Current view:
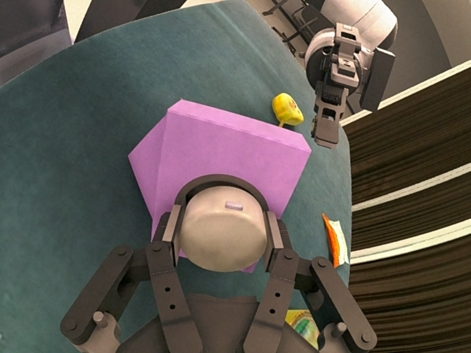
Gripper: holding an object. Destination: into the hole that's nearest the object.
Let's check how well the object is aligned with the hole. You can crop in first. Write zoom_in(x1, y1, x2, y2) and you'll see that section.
zoom_in(140, 140, 300, 300)
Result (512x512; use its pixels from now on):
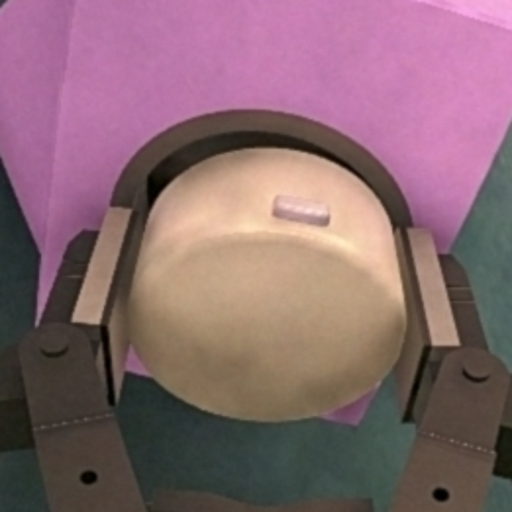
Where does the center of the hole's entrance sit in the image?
(258, 245)
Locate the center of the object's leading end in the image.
(268, 252)
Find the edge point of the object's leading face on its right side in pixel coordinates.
(390, 264)
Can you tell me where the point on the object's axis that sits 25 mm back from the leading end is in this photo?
(265, 334)
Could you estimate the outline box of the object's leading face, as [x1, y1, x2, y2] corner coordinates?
[144, 147, 393, 337]
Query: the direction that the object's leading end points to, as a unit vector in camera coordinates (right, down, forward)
[-0.02, -0.50, 0.87]
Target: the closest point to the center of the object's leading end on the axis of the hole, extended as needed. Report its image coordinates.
(257, 254)
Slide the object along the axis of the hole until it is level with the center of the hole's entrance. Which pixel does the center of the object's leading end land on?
(270, 242)
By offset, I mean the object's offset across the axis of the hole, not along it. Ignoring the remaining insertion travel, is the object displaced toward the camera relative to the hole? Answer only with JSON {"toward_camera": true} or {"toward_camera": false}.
{"toward_camera": true}
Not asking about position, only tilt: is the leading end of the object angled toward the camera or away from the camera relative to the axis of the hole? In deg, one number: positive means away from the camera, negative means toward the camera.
-1
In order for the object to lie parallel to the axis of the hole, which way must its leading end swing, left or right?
Right
